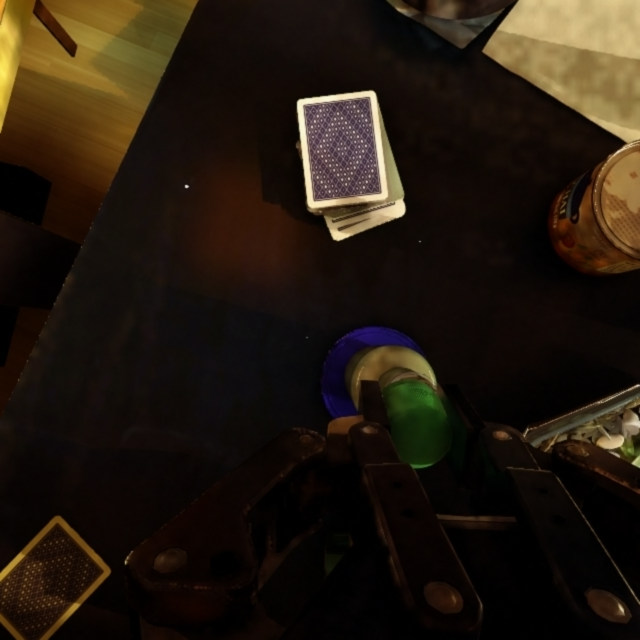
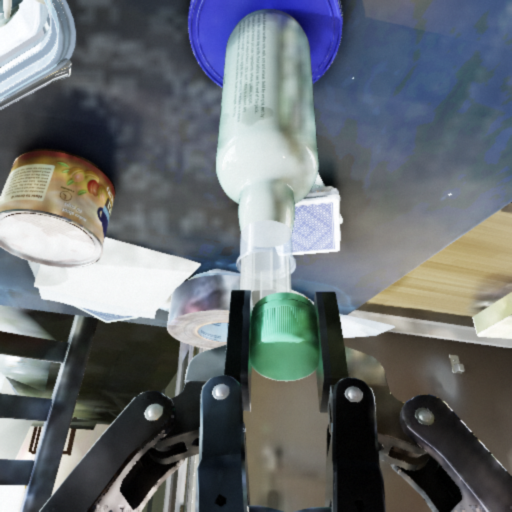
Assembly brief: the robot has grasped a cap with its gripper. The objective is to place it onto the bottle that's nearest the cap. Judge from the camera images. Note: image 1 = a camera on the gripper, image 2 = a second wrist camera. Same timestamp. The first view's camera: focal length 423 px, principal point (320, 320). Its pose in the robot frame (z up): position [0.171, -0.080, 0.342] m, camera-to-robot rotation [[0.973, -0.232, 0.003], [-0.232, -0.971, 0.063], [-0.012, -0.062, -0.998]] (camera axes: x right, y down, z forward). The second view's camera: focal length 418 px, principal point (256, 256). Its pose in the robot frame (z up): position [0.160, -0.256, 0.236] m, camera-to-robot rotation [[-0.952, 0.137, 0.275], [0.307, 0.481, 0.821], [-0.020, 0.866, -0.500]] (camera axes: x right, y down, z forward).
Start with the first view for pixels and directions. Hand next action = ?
Swing the cap's back end 22 degrees toward the top of the picture, pivoting on its leading end. Move the cap 7.0 mm to the right. Then guide it straight on.
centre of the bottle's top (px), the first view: (420, 403)
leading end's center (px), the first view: (406, 407)
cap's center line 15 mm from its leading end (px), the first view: (413, 429)
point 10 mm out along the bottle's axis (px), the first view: (426, 407)
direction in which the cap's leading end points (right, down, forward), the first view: [0.03, -0.31, 0.95]
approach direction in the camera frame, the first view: [0.01, 0.06, 1.00]
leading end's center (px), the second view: (284, 315)
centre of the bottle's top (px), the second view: (266, 299)
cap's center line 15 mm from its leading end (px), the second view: (284, 346)
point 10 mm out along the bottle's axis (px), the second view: (265, 323)
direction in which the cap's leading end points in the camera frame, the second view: [0.03, -0.62, 0.78]
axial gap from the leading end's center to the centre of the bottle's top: 7.2 mm
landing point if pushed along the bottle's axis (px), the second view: (283, 298)
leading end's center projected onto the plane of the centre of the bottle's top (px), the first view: (403, 405)
